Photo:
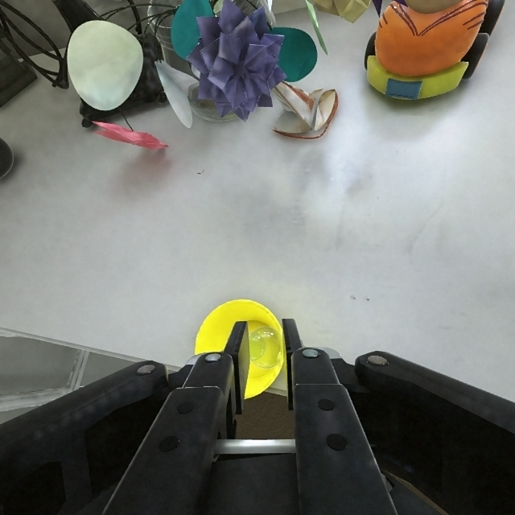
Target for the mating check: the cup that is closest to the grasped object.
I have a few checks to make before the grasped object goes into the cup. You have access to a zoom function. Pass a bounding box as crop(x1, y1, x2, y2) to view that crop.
crop(120, 230, 390, 500)
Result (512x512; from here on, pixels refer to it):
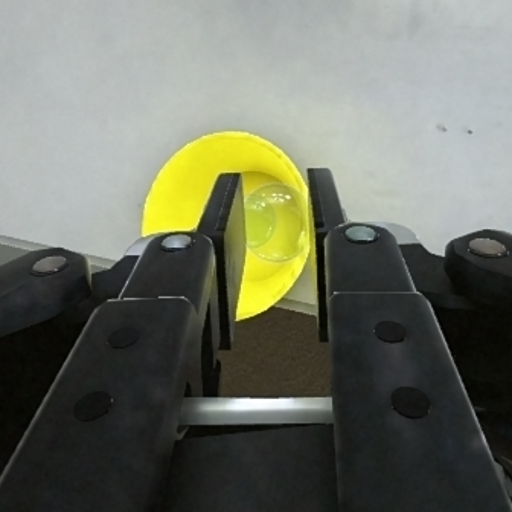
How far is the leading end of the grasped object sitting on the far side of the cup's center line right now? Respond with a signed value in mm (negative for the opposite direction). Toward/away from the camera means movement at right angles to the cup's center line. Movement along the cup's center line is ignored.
-25.6
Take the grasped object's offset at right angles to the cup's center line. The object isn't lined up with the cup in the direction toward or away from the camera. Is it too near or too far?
Too near
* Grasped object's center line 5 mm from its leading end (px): [276, 224]
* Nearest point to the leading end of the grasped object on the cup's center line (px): [185, 216]
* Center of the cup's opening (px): [222, 220]
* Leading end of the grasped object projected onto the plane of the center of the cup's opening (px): [299, 225]
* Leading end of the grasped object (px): [277, 221]
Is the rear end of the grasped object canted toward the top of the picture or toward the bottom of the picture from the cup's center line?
Down
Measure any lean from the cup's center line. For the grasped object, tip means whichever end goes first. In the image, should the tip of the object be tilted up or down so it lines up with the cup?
down
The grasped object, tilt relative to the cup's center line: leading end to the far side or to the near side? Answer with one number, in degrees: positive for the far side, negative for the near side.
13
